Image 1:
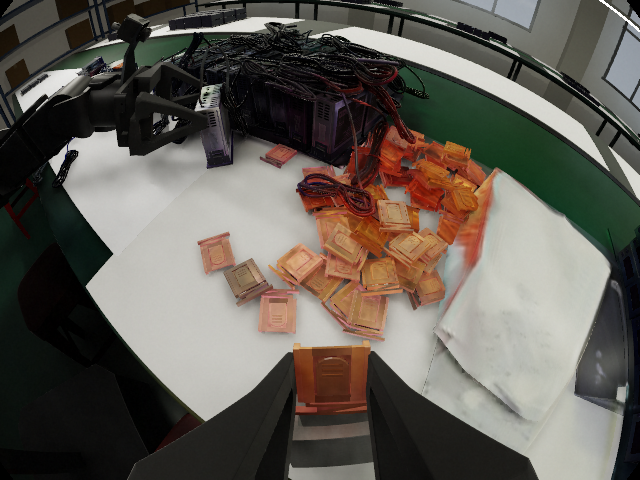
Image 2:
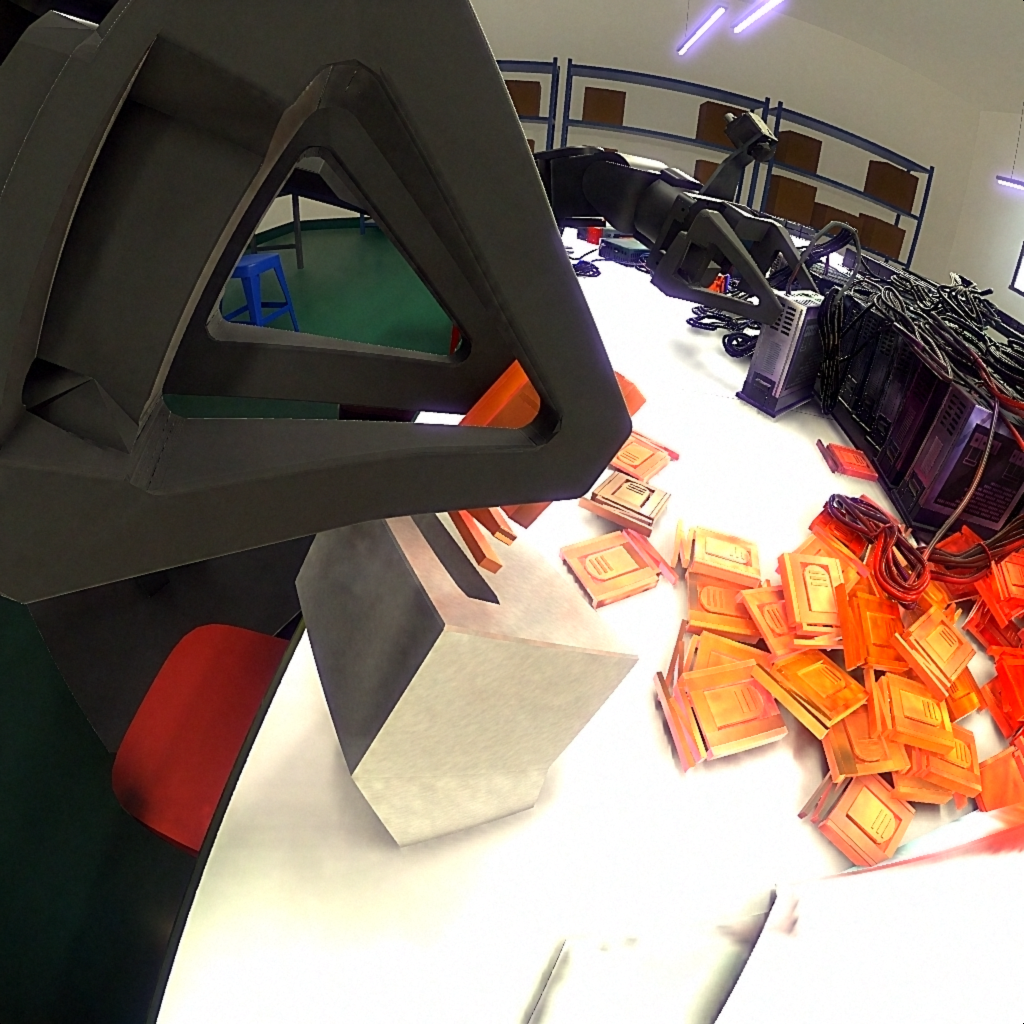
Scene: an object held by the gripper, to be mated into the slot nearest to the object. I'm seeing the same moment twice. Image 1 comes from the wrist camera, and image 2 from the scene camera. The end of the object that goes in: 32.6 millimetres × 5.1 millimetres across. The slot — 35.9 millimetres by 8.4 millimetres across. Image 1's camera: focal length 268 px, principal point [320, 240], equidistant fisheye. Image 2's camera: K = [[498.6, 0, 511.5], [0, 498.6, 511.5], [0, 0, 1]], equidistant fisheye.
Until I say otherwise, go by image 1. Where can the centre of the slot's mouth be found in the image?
[337, 417]
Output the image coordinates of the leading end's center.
[332, 411]
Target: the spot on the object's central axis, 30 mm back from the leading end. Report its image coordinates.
[331, 358]
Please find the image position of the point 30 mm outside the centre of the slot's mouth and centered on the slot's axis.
[330, 375]
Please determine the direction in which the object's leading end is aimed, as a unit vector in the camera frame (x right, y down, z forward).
[0.03, 0.99, 0.16]
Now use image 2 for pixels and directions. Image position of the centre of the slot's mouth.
[440, 539]
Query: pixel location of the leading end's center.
[451, 511]
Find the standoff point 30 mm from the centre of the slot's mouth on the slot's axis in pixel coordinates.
[529, 393]
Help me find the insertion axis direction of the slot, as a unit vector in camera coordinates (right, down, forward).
[-0.52, 0.83, 0.20]
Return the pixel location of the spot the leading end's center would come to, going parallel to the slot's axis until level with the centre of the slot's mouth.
[437, 535]
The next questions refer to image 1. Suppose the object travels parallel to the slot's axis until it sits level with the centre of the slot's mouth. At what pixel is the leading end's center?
[333, 417]
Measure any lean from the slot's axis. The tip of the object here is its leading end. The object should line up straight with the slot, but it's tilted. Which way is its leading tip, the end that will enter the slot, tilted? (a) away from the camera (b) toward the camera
b
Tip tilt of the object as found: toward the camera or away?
As found, the tip is tilted 9.0° toward the camera.
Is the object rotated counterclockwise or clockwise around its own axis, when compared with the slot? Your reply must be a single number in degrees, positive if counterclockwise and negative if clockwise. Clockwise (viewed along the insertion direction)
0.5
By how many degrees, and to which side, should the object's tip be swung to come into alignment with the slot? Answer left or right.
6.4 degrees, right
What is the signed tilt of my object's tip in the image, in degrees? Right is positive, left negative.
-6.4°
